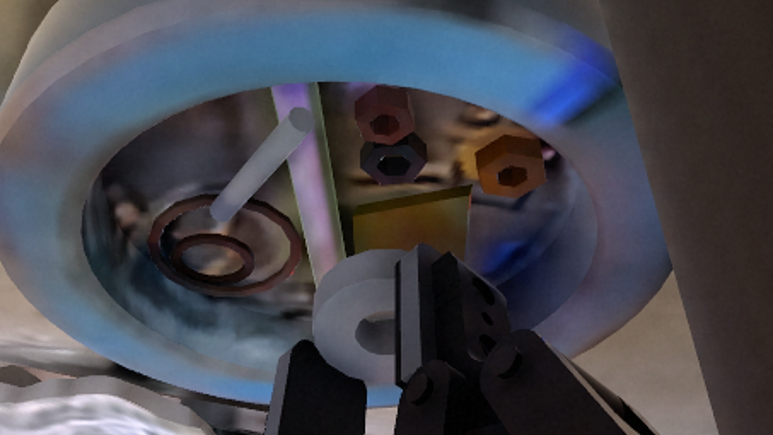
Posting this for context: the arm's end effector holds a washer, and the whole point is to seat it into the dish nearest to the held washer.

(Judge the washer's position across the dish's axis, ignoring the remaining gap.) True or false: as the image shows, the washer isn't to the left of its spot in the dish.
True
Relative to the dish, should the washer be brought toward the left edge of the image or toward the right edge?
It should be brought toward the left edge.
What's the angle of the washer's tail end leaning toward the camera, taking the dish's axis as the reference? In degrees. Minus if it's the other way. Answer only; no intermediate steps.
15
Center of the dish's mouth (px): (344, 270)
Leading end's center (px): (385, 303)
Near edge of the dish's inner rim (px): (337, 83)
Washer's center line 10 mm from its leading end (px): (386, 334)
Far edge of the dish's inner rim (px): (348, 381)
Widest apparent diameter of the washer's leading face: 143 px
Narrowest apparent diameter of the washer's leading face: 103 px
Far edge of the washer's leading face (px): (384, 353)
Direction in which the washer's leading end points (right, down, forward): [-0.01, -0.60, 0.80]
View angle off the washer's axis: 44°
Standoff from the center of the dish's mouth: 1.0 cm
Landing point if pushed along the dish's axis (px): (385, 269)
